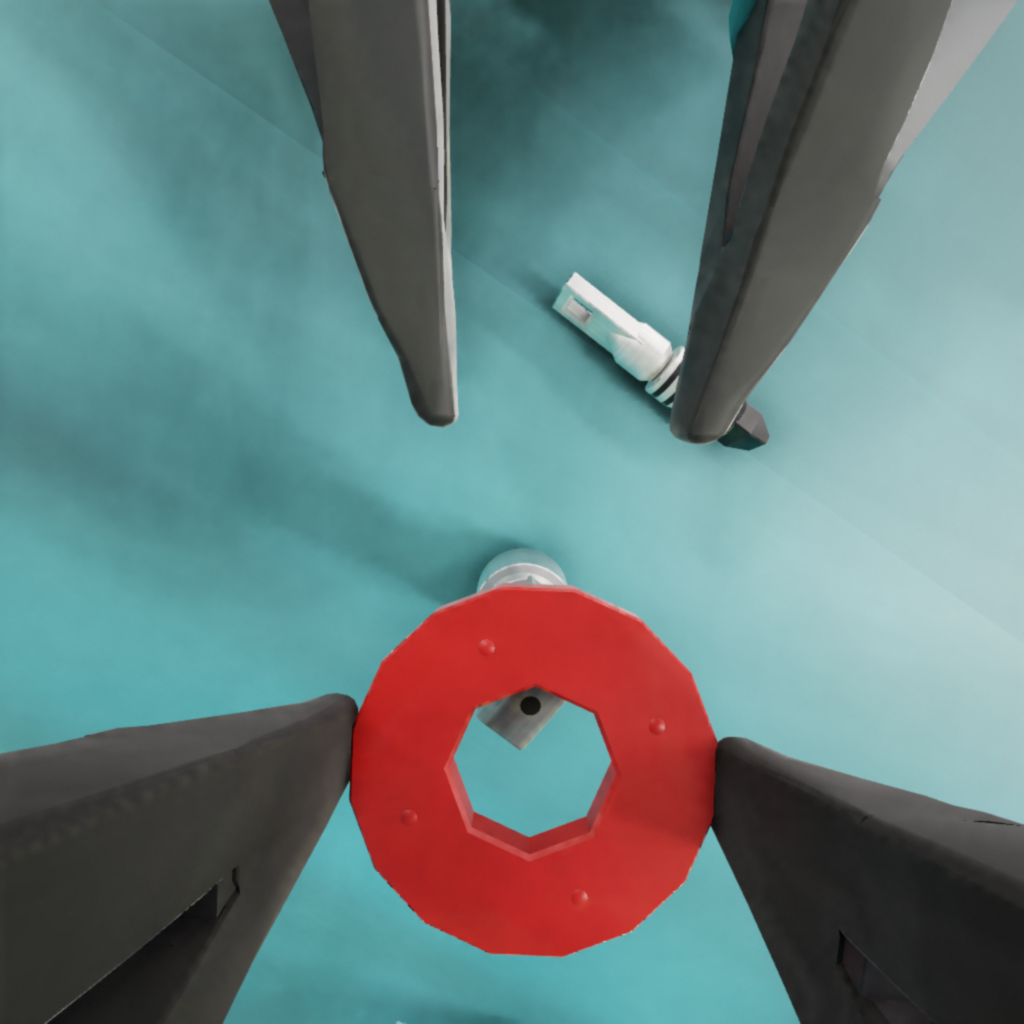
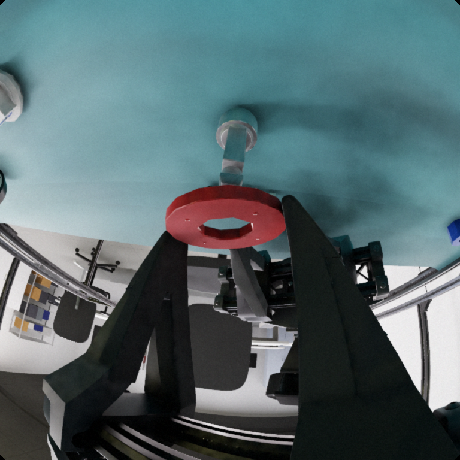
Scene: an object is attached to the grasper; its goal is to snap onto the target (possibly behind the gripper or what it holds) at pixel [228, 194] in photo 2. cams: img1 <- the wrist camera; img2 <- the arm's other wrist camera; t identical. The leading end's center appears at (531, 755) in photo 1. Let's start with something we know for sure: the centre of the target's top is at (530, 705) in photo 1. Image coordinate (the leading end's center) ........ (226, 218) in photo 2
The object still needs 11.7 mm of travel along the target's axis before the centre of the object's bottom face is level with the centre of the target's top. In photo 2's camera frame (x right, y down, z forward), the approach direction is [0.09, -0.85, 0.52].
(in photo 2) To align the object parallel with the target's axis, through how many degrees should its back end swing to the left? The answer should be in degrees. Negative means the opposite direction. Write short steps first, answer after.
Leading end at (226, 218)
10 mm back along its center line: (226, 244)
If it were straight, that would be at (223, 242)
The difference has a component of 3.7 px to the right
At about 2.9 px/mm, that's 3.7 / 2.9 = 1.3 mm
Its back end leans asin(1.3 / 10) = 7° that way, so its leading end points to the left
So: 7
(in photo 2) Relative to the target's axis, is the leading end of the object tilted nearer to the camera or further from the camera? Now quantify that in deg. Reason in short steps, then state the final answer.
If it were straight, the object would be seen about 56° from end-on
It's seen about 64° from end-on
Its back end leans 64 - 56 = 8° further from the camera, so its leading end points nearer to the camera
So: Nearer, 8°
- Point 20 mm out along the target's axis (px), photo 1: (537, 797)
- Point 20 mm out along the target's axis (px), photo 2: (223, 238)
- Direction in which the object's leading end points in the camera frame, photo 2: [-0.02, -0.92, 0.39]
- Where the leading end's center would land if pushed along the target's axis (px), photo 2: (229, 193)
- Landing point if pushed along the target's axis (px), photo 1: (528, 707)
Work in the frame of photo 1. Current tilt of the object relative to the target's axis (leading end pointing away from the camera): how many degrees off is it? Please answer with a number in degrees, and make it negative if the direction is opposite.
11
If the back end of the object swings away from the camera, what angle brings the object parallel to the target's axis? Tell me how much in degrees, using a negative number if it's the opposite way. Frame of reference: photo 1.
11
